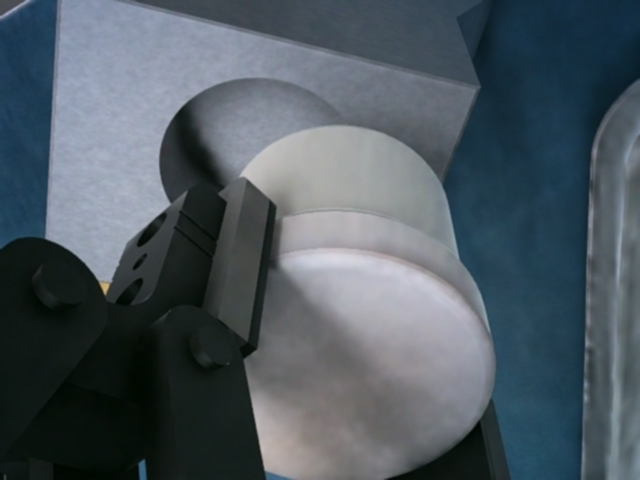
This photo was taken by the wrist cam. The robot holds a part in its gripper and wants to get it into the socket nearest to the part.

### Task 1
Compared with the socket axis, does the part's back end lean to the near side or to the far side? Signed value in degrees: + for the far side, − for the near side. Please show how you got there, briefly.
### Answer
Leading end at (337, 219)
30 mm back along its center line: (336, 308)
If it were straight, that would be at (337, 309)
The difference has a component of 0.1 px to the near side
At about 4.2 px/mm, that's 0.1 / 4.2 = 0.0 mm
Its back end leans asin(0.0 / 30) = 0° that way
Answer: 0
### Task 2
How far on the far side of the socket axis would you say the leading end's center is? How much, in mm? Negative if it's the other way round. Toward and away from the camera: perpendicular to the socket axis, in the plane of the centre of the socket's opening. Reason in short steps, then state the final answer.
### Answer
Leading end at (337, 219), socket at (261, 173)
Gap along the axis ≈ 34.0 mm
Pushed straight in, it lands at (338, 145)
Its miss has a component of 35.4 px to the near side
Scale that way ≈ 3.44 px/mm
Offset = 35.4 / 3.44 = 10.3 mm
Answer: -10.3
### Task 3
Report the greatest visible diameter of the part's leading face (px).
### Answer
216
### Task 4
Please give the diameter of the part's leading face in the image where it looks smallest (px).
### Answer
180
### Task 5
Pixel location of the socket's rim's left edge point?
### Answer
(159, 163)
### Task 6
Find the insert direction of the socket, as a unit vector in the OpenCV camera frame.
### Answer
[0.02, -0.57, 0.82]
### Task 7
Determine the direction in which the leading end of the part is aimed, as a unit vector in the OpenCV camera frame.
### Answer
[0.03, -0.57, 0.82]
